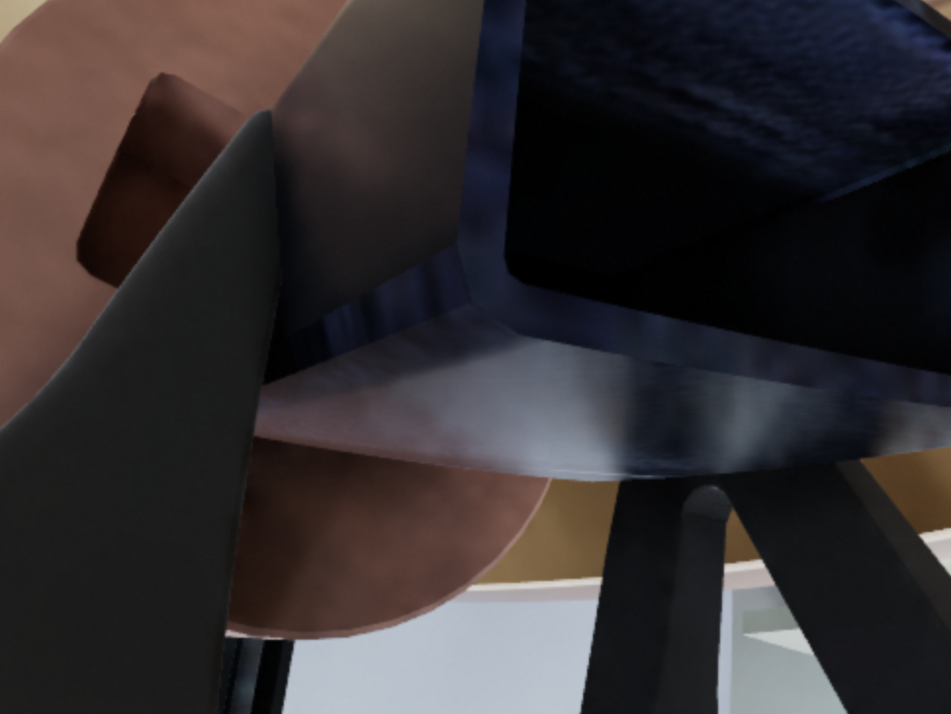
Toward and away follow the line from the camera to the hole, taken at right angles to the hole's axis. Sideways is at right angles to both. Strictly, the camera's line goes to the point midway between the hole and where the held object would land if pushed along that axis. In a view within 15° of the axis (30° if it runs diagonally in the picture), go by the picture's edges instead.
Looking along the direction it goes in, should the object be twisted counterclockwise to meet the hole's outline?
No.
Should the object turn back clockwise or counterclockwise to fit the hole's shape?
clockwise
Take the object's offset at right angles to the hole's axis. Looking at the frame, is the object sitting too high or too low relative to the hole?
Too low
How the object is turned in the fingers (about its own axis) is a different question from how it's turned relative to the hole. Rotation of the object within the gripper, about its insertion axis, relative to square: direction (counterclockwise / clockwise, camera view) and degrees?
counterclockwise, 9°
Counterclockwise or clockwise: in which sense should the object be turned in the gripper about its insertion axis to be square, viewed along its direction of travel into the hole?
Clockwise
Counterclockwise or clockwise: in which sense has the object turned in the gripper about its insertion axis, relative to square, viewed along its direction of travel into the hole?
Counterclockwise
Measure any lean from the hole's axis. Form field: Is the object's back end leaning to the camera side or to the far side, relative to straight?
The back end leans 14° to the camera side.
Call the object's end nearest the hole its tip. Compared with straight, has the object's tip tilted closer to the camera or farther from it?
Farther from the camera.
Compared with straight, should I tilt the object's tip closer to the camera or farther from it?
Closer to the camera.
